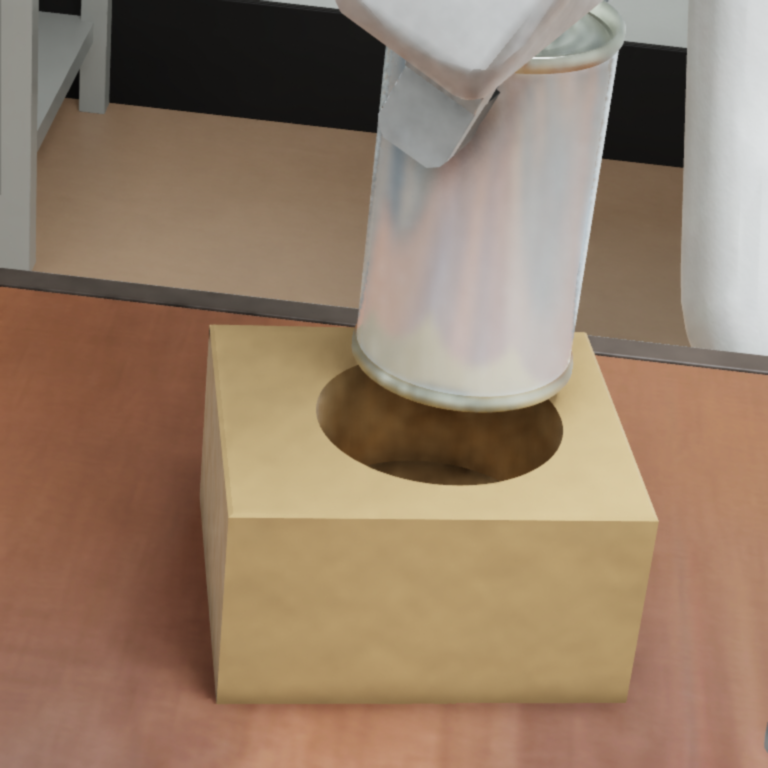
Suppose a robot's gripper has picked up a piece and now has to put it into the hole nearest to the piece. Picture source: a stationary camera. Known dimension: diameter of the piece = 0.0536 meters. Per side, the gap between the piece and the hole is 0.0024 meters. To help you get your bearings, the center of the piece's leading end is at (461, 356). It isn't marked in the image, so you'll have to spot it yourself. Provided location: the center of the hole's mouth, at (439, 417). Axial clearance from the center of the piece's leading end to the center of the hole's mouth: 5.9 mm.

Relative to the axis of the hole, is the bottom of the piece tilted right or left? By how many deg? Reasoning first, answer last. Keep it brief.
Bottom at (461, 356)
50 mm back along its center line: (486, 168)
If it were straight, that would be at (484, 169)
The difference has a component of 1.5 px right
At about 4.34 px/mm, that's 1.5 / 4.34 = 0.3 mm
Its tail end leans asin(0.3 / 50) = 0° that way
Answer: 0°
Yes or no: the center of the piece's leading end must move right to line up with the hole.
no
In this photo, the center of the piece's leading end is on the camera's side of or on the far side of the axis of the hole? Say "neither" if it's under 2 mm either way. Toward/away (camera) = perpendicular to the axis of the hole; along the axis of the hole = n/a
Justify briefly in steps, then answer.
Bottom at (461, 356), hole at (439, 417)
Gap along the axis ≈ 5.9 mm
Pushed straight in, it lands at (459, 377)
Its miss has a component of 41.6 px away from the camera
Scale that way ≈ 2.12 px/mm
Offset = 41.6 / 2.12 = 19.6 mm
Answer: far side
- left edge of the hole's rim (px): (316, 402)
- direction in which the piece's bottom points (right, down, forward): [-0.10, 0.86, 0.50]
